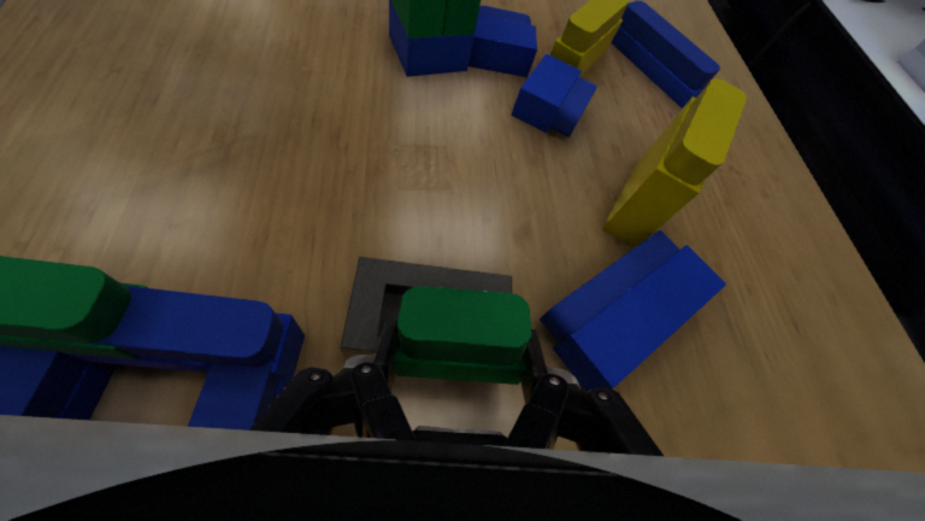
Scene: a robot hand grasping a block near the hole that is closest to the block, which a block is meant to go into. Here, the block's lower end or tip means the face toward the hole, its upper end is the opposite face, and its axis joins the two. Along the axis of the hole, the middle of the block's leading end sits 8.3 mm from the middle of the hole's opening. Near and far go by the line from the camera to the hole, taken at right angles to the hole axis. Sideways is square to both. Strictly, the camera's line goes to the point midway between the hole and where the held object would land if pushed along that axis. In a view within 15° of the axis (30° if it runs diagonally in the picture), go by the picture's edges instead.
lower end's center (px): [459, 351]
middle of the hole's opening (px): [437, 316]
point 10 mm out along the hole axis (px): [439, 310]
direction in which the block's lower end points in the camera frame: [-0.07, 0.61, 0.79]
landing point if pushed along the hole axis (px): [457, 355]
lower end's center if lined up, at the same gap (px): [439, 311]
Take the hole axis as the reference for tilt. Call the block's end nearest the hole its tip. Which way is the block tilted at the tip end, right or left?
Right
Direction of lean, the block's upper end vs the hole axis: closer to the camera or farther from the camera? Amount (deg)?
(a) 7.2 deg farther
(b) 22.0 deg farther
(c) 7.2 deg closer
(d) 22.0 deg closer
a
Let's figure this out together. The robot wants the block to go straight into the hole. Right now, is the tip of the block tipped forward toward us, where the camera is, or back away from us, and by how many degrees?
Forward toward us, 7.2 degrees.
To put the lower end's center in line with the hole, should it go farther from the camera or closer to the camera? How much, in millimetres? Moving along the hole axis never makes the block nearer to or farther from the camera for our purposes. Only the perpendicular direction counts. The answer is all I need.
16.0 mm farther
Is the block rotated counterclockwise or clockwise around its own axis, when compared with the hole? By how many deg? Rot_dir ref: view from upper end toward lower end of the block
0.5 deg clockwise
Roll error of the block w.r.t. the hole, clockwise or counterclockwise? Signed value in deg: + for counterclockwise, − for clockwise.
-0.5
